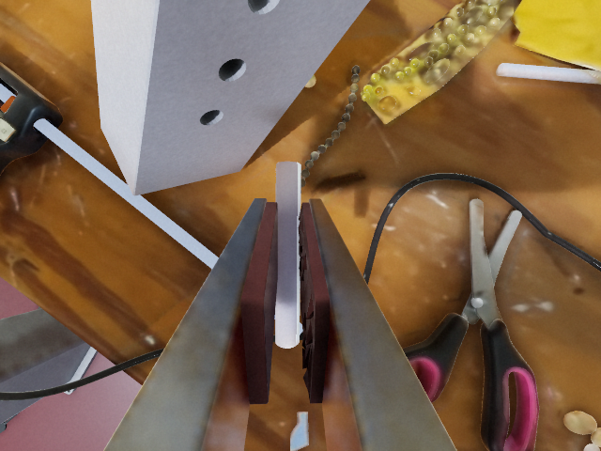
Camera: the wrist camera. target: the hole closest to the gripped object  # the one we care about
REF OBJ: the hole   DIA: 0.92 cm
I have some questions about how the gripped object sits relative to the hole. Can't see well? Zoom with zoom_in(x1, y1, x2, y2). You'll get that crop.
zoom_in(110, 0, 440, 330)
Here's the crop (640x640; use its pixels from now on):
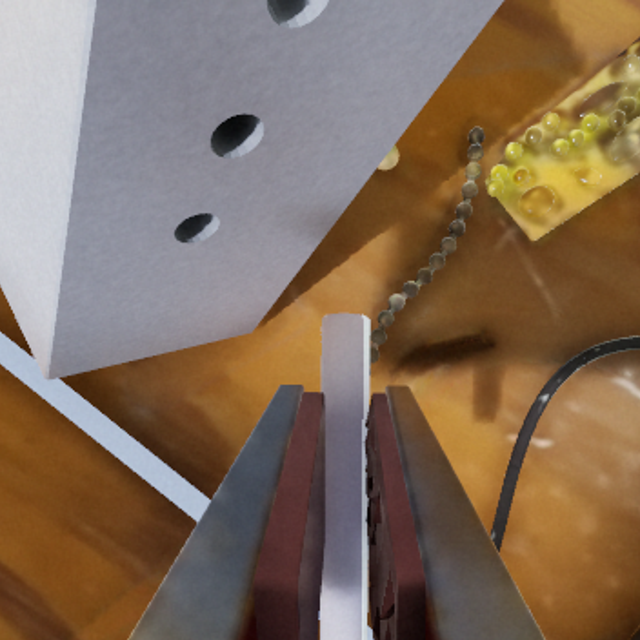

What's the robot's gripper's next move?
Swing the gripped object's rear end 28 degrees to the right and 5 degrees toward the viewer, pivoting on its leading end. Shift the gripped object 2 mm to the left and 4 mm away from the viewer. Then push it straight in.

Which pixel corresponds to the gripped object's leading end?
(345, 317)

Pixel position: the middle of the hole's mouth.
(237, 137)

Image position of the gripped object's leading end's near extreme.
(342, 312)

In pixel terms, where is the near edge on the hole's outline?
(227, 118)

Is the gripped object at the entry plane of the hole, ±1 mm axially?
no

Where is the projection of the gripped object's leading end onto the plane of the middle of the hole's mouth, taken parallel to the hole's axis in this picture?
(242, 114)

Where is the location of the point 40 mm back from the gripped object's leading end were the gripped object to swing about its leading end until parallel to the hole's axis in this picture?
(468, 559)
